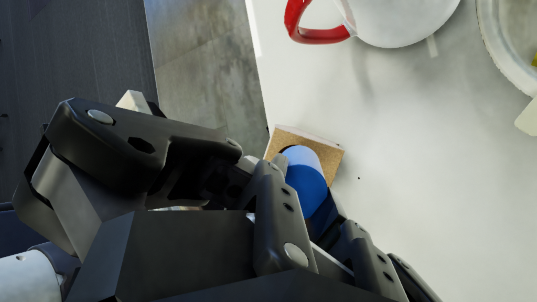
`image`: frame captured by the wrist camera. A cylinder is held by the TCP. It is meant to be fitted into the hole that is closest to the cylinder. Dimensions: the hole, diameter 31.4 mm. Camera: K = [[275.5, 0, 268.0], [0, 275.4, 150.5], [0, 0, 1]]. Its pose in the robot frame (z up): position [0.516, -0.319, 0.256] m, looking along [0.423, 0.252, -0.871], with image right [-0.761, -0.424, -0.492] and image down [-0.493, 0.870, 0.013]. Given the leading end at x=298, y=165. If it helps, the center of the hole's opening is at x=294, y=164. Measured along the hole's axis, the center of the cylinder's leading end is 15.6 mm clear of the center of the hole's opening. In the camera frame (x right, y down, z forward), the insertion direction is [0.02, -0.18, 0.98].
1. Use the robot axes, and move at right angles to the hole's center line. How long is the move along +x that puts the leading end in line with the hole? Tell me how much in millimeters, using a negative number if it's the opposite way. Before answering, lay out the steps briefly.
Move right ≈ -1.7 mm, along [-0.77, -0.43, -0.48]
Move toward the bottom of the picture ≈ 2.8 mm, along [-0.41, 0.90, -0.14]
x: -1.7 × -0.77 + 2.8 × -0.41 = 0.2 mm
Answer: 0.2

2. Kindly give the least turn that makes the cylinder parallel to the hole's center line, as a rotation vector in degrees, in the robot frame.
[2, -4, 1]

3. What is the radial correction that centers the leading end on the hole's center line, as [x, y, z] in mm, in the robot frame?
[0.2, 3.2, 0.4]

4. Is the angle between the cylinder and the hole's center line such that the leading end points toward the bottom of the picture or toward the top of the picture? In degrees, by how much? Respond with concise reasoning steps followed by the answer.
Leading end at x=298, y=165
50 mm back along its center line: x=299, y=187
If it were straight, that would be at x=306, y=187
The difference has a component of 0.8 px toward the bottom of the picture
At about 1.78 px/mm, that's 0.8 / 1.78 = 0.4 mm
Its back end leans asin(0.4 / 50) = 0° that way
Answer: 0°

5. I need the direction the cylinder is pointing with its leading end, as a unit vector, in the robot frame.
[0.43, 0.04, -0.90]

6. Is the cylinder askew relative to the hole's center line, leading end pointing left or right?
Right

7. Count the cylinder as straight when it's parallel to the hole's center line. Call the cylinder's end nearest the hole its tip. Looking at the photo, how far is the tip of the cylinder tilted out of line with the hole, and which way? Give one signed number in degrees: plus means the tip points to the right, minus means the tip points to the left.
5°

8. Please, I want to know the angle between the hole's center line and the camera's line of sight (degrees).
14

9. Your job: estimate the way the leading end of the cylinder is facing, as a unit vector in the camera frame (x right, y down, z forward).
[0.10, -0.19, 0.98]

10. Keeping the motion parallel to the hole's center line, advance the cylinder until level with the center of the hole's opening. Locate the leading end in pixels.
x=296, y=160

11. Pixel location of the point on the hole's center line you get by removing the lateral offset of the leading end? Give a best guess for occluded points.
x=296, y=169

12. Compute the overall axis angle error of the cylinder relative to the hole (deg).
5
